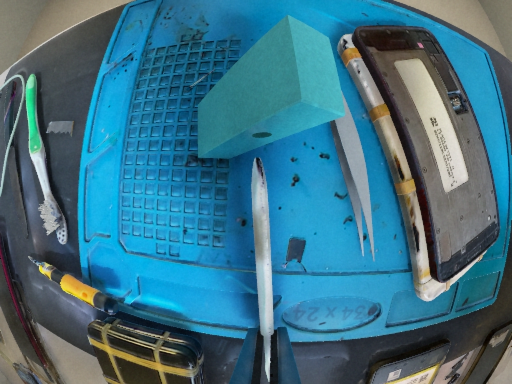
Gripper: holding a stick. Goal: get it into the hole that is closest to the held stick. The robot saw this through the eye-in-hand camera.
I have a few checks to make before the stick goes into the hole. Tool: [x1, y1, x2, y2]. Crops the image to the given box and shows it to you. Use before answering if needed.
[200, 90, 350, 240]
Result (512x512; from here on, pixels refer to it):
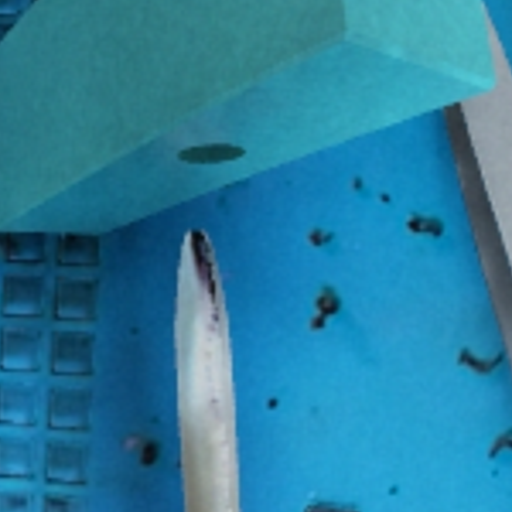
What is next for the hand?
Swing the stick's back end 7.1° toward the camera, pivoting on its leading end. Move the stick 2.0 mm right and 9.1 mm toward the camera. Then push it straight in.
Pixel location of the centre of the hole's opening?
(211, 154)
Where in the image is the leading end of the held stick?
(196, 230)
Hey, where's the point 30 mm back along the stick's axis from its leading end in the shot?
(211, 501)
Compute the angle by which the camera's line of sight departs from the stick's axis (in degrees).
86.9°
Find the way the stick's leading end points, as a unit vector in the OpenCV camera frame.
[-0.06, -0.99, -0.10]
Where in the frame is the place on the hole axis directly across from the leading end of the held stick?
(215, 212)
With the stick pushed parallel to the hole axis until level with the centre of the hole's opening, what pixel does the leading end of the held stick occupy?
(192, 178)
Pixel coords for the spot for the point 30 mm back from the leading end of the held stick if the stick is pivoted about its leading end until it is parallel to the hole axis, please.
(212, 509)
